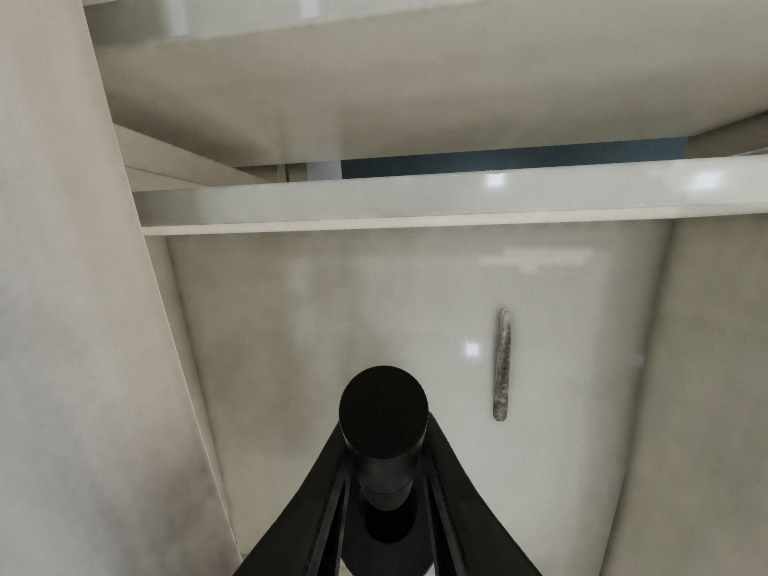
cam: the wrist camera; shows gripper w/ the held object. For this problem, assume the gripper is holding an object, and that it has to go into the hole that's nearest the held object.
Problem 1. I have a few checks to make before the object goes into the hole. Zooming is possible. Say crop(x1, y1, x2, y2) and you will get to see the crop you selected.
crop(220, 306, 490, 576)
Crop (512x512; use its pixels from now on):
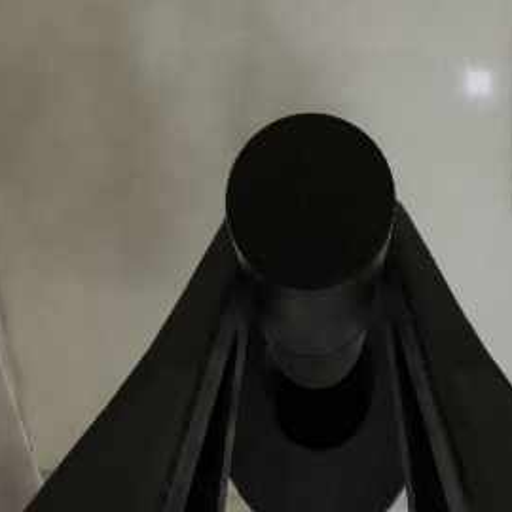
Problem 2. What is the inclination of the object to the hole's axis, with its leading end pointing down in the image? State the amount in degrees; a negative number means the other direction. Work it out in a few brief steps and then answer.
Leading end at (315, 321)
50 mm back along its center line: (312, 248)
If it were straight, that would be at (308, 236)
The difference has a component of 11.6 px down in the image
At about 6.14 px/mm, that's 11.6 / 6.14 = 1.9 mm
Its tail end leans asin(1.9 / 50) = 2° that way, so its leading end points up in the image
Answer: -2
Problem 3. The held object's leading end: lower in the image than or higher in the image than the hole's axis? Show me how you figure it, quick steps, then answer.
Leading end at (315, 321), hole at (318, 367)
Gap along the axis ≈ 4.8 mm
Pushed straight in, it lands at (315, 327)
Its miss has a component of 40.3 px up in the image
Scale that way ≈ 5.19 px/mm
Offset = 40.3 / 5.19 = 7.8 mm
Answer: higher
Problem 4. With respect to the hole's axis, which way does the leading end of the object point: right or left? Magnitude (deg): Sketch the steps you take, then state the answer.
Leading end at (315, 321)
50 mm back along its center line: (312, 248)
If it were straight, that would be at (308, 236)
The difference has a component of 4.5 px right
At about 5.55 px/mm, that's 4.5 / 5.55 = 0.8 mm
Its tail end leans asin(0.8 / 50) = 1° that way, so its leading end points left
Answer: left, 1 deg
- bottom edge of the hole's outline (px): (319, 450)
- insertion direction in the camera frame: [0.03, 0.80, 0.60]
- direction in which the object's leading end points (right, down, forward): [0.02, 0.77, 0.63]
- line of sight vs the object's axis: 12 deg
